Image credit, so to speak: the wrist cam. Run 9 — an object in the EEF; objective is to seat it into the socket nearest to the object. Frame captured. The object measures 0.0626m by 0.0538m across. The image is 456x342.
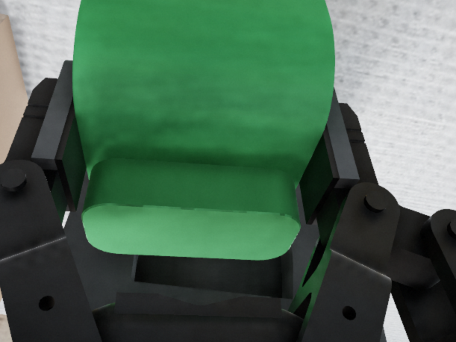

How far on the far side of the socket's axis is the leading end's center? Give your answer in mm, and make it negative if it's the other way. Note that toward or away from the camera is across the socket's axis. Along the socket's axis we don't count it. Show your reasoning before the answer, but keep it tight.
Leading end at (190, 187), socket at (216, 229)
Gap along the axis ≈ 30.6 mm
Pushed straight in, it lands at (184, 235)
Its miss has a component of 11.4 px nearer to the camera
Scale that way ≈ 2.02 px/mm
Offset = 11.4 / 2.02 = 5.6 mm
Final answer: -5.6
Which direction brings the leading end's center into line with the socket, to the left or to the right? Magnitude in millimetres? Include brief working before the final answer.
Leading end at (190, 187), socket at (216, 229)
Gap along the axis ≈ 30.6 mm
Pushed straight in, it lands at (184, 235)
Its miss has a component of 30.4 px to the left
Scale that way ≈ 2.42 px/mm
Offset = 30.4 / 2.42 = 12.6 mm
Final answer: 12.6 mm right
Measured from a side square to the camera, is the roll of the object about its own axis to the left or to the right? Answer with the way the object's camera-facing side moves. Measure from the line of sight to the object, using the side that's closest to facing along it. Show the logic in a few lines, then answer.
Across its leading end, its midline runs from (100, 181) to (277, 192)
Square to the camera, that would run from (101, 176) to (277, 198)
So it's rolled about 4° to the right
Final answer: Right
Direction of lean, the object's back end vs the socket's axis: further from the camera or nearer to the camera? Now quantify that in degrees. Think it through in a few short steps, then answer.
If it were straight, the object would be seen about 40° from end-on
It's seen about 35° from end-on
Its back end leans 40 - 35 = 5° nearer to the camera, so its leading end points further from the camera
Final answer: 5 degrees nearer
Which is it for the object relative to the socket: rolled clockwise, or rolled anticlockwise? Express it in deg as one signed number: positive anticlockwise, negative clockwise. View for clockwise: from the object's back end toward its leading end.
4
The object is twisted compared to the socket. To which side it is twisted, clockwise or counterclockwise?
Counterclockwise
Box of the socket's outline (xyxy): [127, 172, 296, 299]
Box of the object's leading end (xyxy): [96, 125, 278, 260]
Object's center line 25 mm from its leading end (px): (196, 140)
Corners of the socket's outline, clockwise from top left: (151, 172), (287, 189), (296, 299), (127, 280)
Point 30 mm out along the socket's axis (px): (227, 182)
